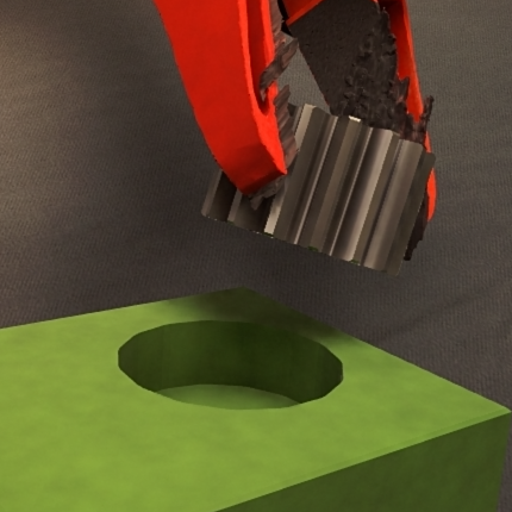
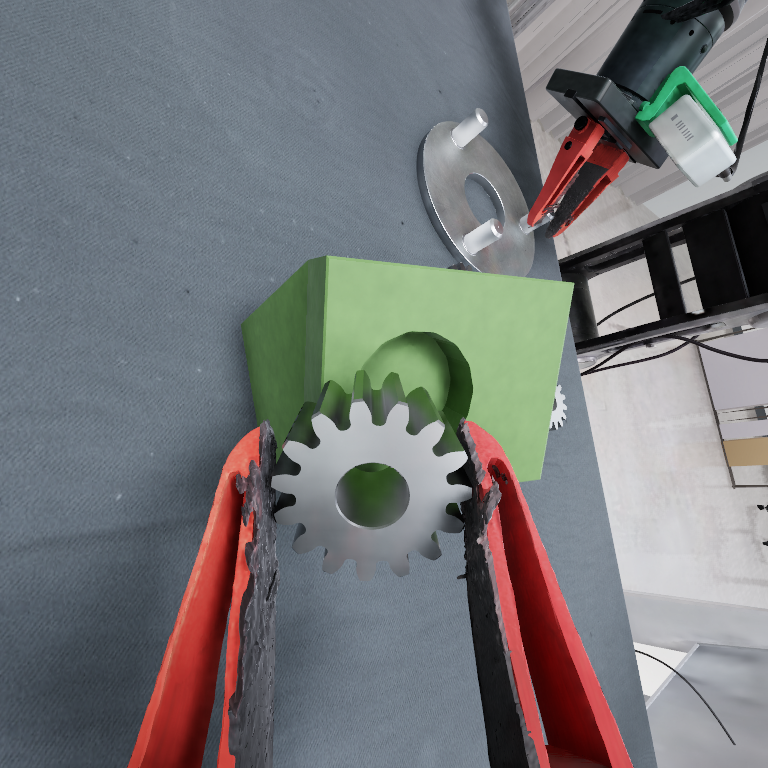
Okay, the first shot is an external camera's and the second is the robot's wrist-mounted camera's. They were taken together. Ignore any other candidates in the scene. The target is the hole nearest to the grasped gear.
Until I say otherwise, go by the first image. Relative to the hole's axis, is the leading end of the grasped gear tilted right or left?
left
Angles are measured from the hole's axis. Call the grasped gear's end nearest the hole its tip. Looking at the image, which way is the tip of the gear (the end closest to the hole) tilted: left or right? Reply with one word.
left
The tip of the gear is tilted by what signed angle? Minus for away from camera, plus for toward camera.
+15°
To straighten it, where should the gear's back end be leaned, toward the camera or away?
It should be leaned toward the camera.
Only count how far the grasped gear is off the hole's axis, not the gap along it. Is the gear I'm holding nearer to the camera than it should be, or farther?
It's farther than it should be.
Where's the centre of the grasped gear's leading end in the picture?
(297, 245)
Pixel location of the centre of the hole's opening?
(230, 360)
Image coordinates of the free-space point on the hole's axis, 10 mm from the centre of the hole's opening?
(233, 311)
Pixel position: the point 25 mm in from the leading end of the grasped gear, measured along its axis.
(334, 130)
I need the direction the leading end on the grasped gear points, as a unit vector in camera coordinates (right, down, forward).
[-0.30, 0.95, 0.04]
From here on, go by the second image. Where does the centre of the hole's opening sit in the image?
(416, 398)
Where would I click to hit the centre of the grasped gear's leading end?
(371, 446)
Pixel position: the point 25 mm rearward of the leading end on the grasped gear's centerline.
(372, 495)
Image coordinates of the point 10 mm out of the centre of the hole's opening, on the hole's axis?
(430, 406)
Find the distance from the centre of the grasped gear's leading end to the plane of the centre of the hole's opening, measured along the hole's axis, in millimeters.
18.6 mm
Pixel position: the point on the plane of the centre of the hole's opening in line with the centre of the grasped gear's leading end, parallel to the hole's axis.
(350, 424)
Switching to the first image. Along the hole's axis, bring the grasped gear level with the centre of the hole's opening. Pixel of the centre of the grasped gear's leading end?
(290, 329)
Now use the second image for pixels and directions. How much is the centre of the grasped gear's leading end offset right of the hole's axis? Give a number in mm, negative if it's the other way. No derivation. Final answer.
-22.5
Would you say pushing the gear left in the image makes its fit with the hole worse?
Yes
